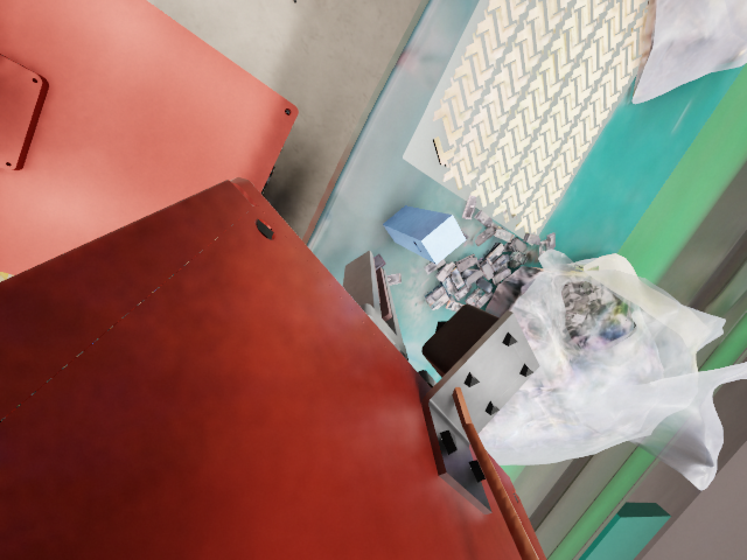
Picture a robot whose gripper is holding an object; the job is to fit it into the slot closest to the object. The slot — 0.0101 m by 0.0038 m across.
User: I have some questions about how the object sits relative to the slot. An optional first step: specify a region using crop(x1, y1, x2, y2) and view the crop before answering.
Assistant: crop(340, 180, 460, 300)
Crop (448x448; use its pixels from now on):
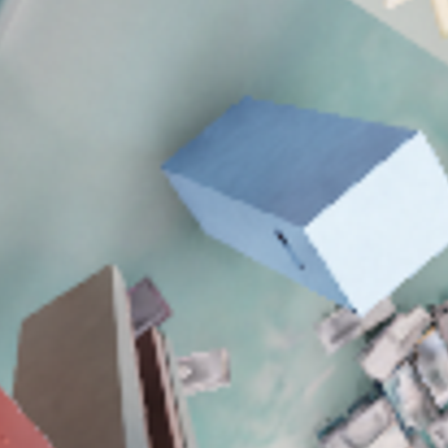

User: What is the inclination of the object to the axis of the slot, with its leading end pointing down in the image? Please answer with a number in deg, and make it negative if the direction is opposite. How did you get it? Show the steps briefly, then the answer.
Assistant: Leading end at (161, 294)
10 mm back along its center line: (118, 328)
If it were straight, that would be at (119, 329)
The difference has a component of 1.1 px up in the image
At about 5.47 px/mm, that's 1.1 / 5.47 = 0.2 mm
Its tail end leans asin(0.2 / 10) = 1° that way, so its leading end points down in the image
Final answer: 1

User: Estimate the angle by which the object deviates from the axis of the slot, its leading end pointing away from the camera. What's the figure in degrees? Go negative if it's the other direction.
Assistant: -1
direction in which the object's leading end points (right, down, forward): [0.78, -0.62, 0.00]
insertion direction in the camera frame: [0.77, -0.64, 0.03]
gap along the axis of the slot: 23.9 mm
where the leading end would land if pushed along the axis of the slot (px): (261, 211)
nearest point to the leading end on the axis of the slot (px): (190, 331)
